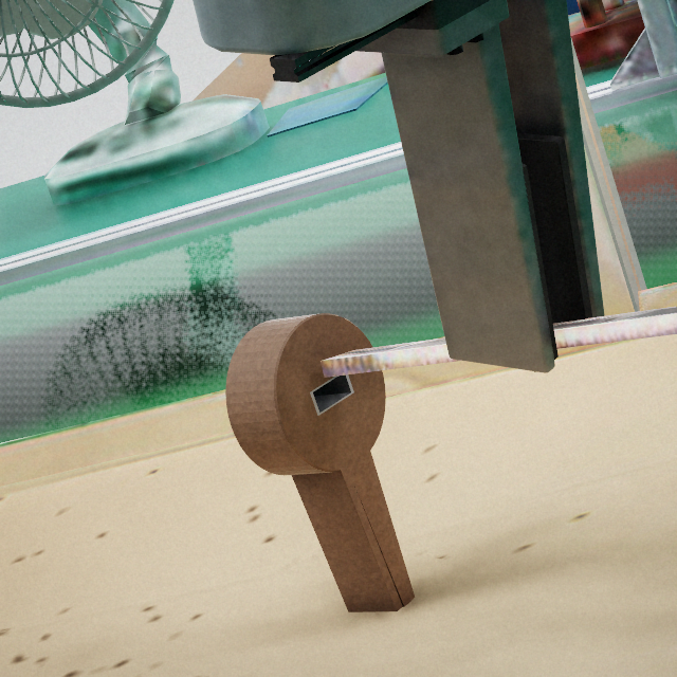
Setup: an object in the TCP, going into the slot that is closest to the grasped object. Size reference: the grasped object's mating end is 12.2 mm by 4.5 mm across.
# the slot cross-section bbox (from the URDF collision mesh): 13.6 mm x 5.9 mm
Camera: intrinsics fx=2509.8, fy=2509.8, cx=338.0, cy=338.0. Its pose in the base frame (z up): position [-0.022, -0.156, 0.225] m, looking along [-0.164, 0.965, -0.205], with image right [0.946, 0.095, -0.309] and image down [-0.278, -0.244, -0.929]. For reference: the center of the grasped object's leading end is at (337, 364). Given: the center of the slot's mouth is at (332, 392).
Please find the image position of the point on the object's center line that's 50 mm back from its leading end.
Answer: (477, 346)
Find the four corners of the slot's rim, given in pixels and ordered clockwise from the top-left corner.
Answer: (312, 392), (344, 372), (351, 392), (320, 412)
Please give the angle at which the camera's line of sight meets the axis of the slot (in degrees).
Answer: 46 degrees
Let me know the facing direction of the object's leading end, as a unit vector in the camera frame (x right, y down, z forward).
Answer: [-0.71, 0.10, 0.70]
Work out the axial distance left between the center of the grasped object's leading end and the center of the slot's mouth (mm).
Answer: 3.7 mm
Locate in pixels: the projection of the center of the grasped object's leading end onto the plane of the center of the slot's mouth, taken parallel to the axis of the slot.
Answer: (327, 365)
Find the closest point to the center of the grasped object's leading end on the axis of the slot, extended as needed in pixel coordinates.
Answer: (342, 391)
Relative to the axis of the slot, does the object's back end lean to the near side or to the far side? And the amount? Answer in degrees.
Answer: near side, 1 degree
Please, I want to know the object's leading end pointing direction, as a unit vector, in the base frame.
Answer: [-0.81, 0.59, -0.02]
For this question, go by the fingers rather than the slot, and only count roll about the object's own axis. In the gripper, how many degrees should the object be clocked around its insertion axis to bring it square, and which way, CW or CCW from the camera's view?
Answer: 12° CCW
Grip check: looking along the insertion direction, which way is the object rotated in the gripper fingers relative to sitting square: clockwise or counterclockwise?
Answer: Clockwise
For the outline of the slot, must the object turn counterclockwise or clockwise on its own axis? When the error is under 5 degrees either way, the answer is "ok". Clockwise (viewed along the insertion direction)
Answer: counterclockwise
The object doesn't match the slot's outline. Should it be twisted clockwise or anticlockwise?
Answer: anticlockwise
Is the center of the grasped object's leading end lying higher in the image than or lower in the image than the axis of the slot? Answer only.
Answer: higher
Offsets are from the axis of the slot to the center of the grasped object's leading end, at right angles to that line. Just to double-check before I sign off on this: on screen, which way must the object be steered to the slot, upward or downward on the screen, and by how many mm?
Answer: Downward, 7.4 mm
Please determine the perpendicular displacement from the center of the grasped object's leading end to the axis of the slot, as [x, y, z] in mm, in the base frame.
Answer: [-0.9, -1.2, -7.3]
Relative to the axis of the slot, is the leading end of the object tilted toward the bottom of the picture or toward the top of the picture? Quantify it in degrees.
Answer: down, 1 degree
